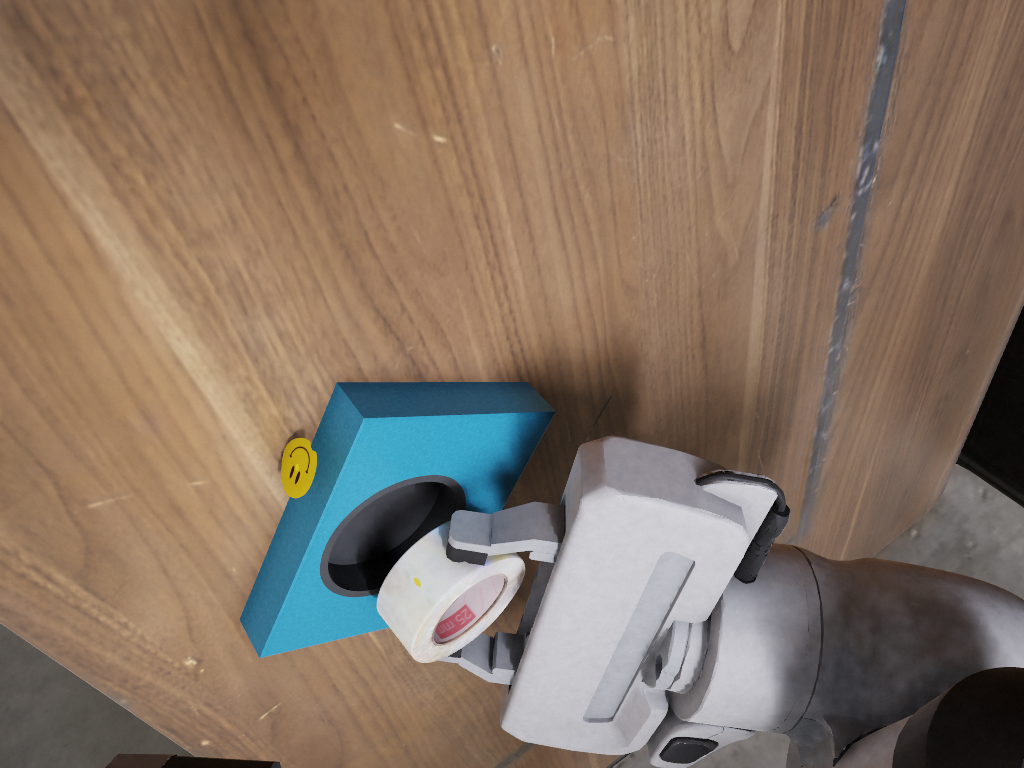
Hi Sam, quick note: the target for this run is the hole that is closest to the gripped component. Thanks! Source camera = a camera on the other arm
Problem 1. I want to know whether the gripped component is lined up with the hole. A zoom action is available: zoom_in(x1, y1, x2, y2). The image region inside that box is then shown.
zoom_in(210, 320, 550, 660)
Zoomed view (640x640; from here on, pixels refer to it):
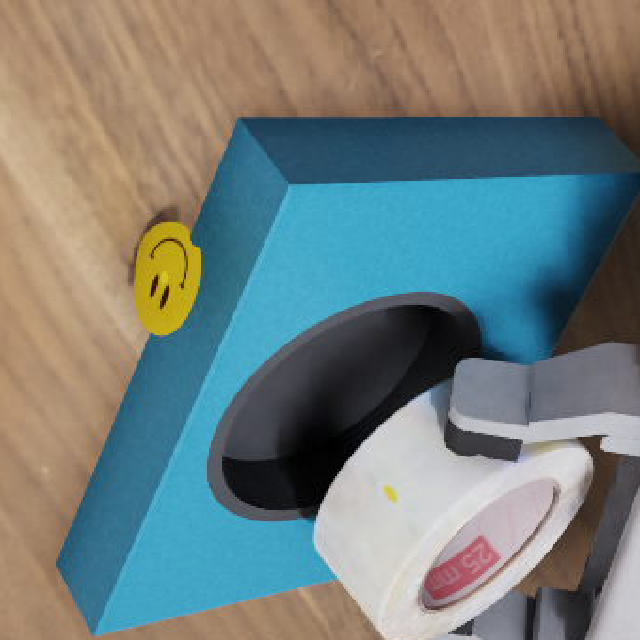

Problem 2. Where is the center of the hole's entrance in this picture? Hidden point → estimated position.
(348, 411)

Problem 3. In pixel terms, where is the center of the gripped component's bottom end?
(419, 466)

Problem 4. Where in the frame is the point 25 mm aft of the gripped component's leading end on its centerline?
(480, 537)

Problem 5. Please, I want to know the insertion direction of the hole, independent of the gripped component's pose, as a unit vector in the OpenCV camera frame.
[-0.56, -0.60, 0.58]

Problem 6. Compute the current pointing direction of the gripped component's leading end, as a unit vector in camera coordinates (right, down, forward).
[-0.64, -0.60, 0.48]

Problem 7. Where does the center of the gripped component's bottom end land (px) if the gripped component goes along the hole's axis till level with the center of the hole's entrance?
(397, 434)

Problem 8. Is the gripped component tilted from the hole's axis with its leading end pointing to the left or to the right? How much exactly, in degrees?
Left, 4.6 degrees

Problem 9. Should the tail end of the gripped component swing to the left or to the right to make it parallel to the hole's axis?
Left

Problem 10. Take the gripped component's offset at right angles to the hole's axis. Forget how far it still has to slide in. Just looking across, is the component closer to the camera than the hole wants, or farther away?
farther away

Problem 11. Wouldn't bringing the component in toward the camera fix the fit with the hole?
Yes

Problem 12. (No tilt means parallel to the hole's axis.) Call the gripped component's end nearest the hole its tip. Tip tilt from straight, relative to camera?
5.5° toward the camera.

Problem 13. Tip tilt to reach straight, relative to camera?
5.5° away from the camera.
